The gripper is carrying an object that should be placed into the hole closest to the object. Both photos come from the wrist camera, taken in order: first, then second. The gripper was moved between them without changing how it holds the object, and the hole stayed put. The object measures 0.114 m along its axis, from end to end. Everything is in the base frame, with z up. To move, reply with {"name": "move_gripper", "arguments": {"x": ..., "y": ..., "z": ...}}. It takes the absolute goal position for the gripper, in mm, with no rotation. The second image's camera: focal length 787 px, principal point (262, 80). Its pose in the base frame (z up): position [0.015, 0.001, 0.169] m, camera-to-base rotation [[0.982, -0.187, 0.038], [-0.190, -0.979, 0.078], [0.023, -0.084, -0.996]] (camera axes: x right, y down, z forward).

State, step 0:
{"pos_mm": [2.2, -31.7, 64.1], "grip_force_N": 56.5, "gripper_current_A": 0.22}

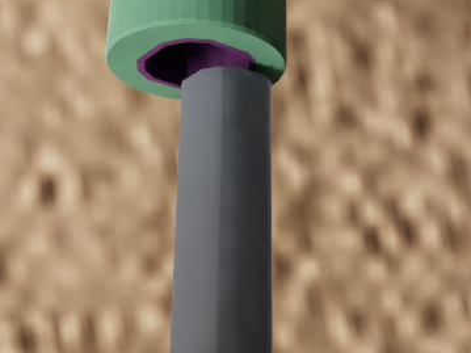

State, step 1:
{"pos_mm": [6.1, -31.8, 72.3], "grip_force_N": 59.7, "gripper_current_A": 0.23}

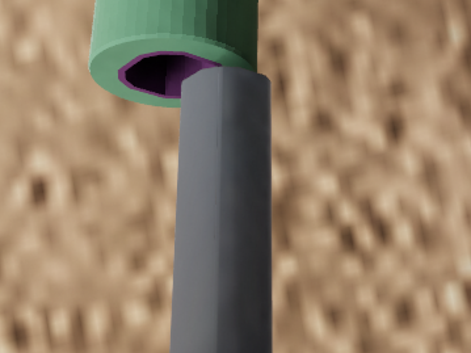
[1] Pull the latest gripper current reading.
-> 0.23 A

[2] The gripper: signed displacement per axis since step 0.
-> [3.9, -0.1, 8.2]
